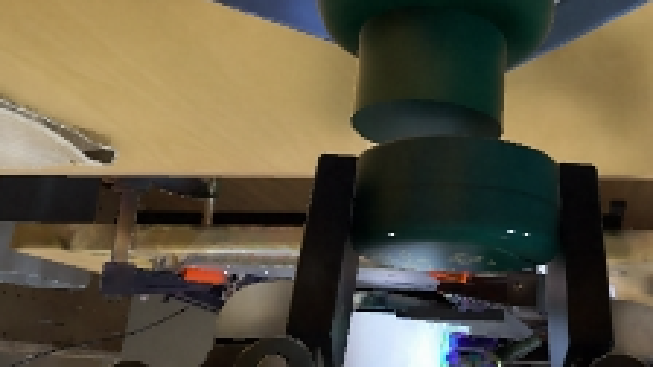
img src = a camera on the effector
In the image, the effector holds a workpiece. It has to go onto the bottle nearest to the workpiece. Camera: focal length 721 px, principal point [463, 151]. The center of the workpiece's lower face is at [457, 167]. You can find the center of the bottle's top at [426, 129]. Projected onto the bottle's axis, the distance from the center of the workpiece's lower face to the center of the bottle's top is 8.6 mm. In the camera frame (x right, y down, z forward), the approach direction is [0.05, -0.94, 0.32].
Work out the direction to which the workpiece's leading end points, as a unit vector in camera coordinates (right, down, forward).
[0.03, -0.95, 0.31]
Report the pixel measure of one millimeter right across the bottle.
4.9
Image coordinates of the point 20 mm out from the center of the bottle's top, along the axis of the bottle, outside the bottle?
[419, 225]
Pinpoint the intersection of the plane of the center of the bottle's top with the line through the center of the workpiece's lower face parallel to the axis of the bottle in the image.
[460, 126]
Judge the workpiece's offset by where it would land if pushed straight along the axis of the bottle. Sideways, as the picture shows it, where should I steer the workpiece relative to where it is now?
Further left
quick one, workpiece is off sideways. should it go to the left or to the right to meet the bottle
to the left
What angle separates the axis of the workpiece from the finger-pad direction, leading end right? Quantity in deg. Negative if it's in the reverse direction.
0
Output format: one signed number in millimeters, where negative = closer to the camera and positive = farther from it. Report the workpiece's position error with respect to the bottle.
-3
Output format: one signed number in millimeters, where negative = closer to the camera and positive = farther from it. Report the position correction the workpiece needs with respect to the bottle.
3
